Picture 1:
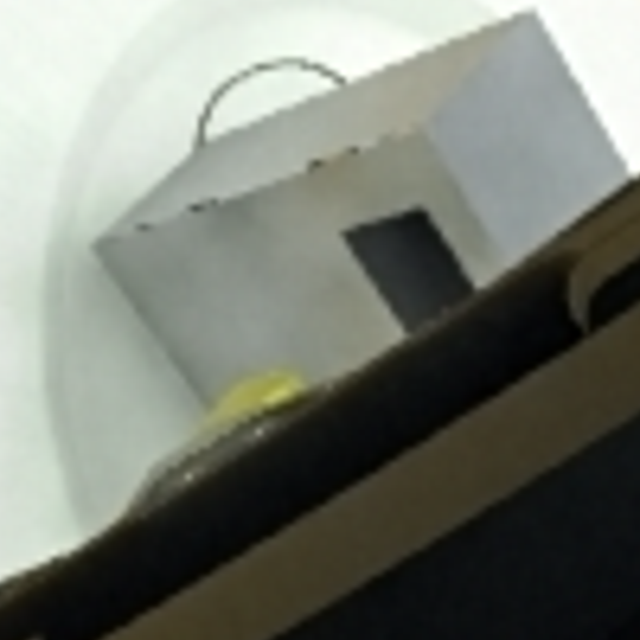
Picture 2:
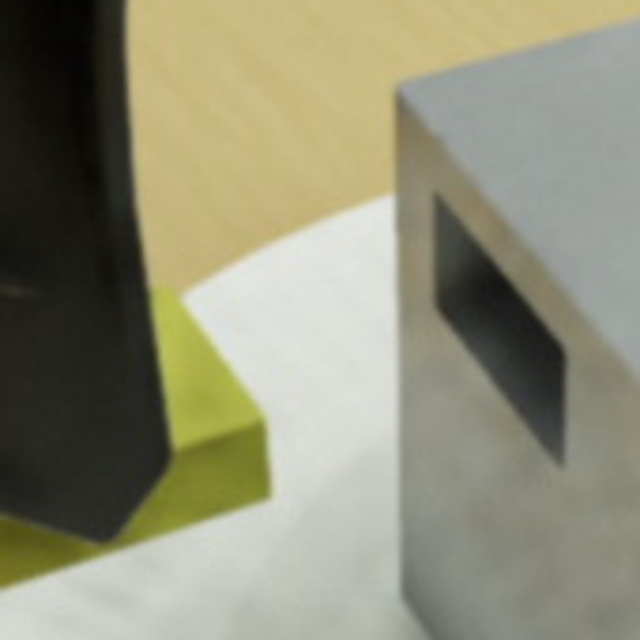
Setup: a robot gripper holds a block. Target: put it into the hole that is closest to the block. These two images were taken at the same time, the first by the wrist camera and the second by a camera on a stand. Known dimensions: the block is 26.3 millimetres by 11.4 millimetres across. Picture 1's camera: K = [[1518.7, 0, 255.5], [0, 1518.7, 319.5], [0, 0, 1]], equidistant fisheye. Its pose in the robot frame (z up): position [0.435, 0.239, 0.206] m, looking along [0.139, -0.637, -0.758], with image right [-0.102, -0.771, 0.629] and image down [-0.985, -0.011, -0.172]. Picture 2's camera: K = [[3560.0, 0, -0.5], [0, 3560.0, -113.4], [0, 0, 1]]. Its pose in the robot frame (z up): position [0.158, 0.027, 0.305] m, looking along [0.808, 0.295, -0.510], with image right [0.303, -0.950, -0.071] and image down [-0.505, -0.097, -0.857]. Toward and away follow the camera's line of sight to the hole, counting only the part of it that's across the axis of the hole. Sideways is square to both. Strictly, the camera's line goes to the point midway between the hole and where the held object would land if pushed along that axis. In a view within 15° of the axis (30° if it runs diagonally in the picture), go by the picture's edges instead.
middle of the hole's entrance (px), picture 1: [439, 311]
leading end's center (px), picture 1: [325, 455]
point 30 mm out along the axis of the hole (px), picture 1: [326, 449]
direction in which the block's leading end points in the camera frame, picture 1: [0.56, -0.61, 0.56]
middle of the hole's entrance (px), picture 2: [497, 327]
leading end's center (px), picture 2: [221, 388]
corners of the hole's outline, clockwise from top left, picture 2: [433, 187], [566, 350], [564, 474], [434, 306]
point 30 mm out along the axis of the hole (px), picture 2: [243, 401]
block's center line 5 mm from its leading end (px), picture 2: [178, 402]
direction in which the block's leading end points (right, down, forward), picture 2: [0.93, -0.26, 0.25]
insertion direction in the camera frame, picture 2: [0.94, -0.23, 0.26]
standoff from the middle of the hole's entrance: 32.2 mm
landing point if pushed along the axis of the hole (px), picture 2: [494, 309]
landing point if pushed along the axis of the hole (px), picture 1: [447, 304]
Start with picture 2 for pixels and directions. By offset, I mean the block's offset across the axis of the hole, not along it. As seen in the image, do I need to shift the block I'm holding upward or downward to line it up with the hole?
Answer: downward
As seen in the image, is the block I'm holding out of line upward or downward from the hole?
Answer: upward
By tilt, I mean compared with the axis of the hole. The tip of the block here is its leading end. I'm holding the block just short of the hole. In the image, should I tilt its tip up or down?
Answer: Down
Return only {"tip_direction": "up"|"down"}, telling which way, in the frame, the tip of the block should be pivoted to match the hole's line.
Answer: {"tip_direction": "down"}
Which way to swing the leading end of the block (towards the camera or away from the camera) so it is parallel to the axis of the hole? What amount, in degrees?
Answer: away, 1 degree
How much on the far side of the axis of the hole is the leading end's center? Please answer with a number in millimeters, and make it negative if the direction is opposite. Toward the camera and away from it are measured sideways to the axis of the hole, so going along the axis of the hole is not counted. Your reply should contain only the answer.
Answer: -0.8
